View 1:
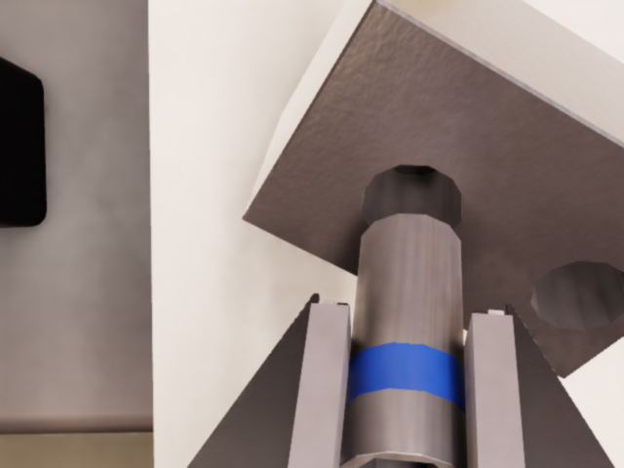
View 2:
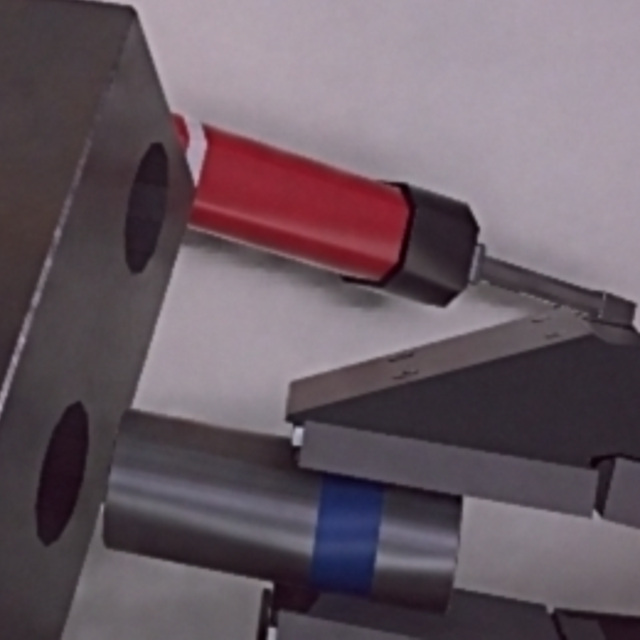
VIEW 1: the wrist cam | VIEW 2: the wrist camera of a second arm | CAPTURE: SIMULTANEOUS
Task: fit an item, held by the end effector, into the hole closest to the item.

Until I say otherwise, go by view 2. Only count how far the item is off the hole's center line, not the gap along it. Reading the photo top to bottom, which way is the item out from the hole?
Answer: Toward the top
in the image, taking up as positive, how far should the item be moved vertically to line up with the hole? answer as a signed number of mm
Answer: -1.3 mm
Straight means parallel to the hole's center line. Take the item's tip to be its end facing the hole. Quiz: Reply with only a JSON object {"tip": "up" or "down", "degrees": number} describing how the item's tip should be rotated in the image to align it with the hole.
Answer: {"tip": "up", "degrees": 4}
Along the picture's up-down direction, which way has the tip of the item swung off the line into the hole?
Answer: Downward
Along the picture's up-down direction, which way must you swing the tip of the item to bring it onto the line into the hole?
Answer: Upward
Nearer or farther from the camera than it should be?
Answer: farther
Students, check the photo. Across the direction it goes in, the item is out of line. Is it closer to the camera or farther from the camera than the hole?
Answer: Farther
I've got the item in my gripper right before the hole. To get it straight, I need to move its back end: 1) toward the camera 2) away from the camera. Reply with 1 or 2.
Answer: 1
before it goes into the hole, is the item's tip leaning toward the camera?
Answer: yes
